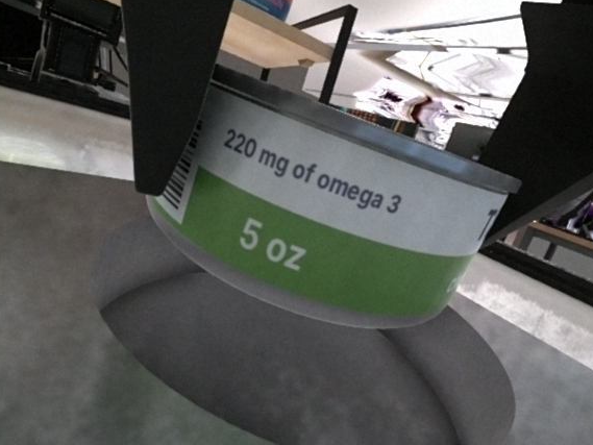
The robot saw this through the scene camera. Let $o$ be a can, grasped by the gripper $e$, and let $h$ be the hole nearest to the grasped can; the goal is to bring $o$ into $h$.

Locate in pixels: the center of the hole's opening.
(308, 282)

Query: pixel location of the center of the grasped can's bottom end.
(299, 232)

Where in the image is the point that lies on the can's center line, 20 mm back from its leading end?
(325, 167)

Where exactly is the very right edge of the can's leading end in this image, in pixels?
(433, 286)

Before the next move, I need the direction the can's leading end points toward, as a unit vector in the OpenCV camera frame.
[-0.35, 0.90, 0.25]

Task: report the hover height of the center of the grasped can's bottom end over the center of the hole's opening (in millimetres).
4.6

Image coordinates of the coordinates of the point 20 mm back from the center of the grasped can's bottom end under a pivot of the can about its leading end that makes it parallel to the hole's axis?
(322, 165)

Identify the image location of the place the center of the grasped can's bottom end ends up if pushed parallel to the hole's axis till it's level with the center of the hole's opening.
(294, 247)

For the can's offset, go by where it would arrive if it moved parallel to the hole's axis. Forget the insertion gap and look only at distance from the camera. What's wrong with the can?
Too far from the camera.

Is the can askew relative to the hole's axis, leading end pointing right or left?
Left

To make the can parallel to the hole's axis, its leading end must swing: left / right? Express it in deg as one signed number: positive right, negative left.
2

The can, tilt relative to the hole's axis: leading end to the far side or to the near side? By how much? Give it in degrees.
5 degrees to the far side

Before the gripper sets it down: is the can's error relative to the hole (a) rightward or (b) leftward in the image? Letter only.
b

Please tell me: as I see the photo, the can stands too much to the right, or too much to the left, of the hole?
Too much to the left
